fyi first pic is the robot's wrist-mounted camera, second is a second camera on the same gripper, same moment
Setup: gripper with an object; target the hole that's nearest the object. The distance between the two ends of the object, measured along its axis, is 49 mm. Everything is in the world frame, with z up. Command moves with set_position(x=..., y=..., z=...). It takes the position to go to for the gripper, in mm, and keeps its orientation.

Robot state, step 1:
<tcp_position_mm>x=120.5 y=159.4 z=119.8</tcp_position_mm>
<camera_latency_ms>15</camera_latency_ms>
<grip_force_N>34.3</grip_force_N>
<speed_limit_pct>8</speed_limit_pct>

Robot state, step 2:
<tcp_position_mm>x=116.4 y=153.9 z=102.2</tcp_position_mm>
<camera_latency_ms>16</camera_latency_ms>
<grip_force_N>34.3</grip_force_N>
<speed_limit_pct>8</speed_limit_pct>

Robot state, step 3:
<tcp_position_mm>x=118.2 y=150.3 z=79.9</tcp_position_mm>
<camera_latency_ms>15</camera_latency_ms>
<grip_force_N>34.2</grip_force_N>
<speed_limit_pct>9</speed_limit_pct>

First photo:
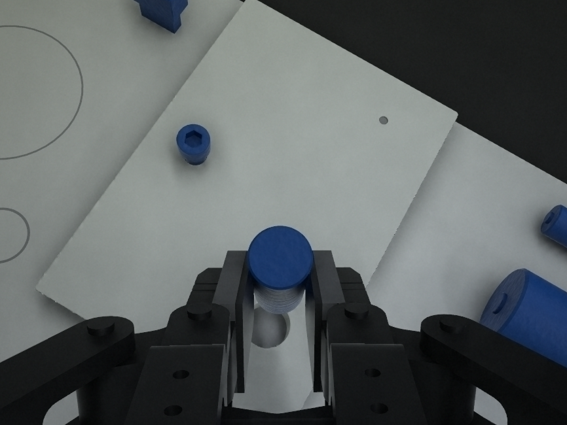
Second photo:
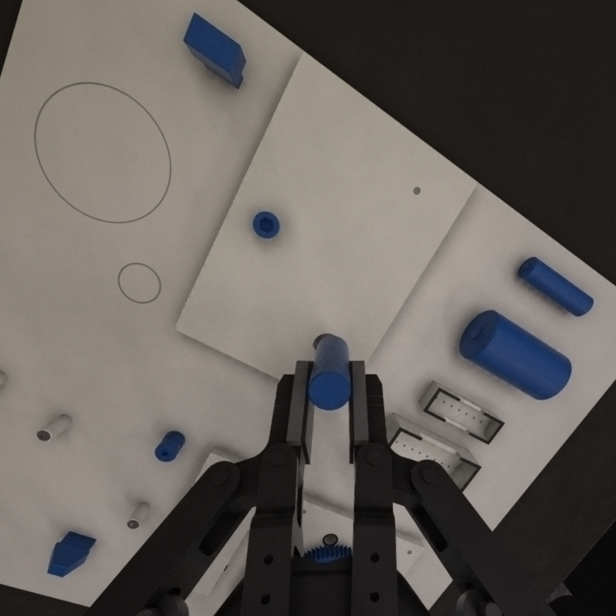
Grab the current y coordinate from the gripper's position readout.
150.3
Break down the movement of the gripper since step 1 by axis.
x=-2.3 y=-9.1 z=-39.9
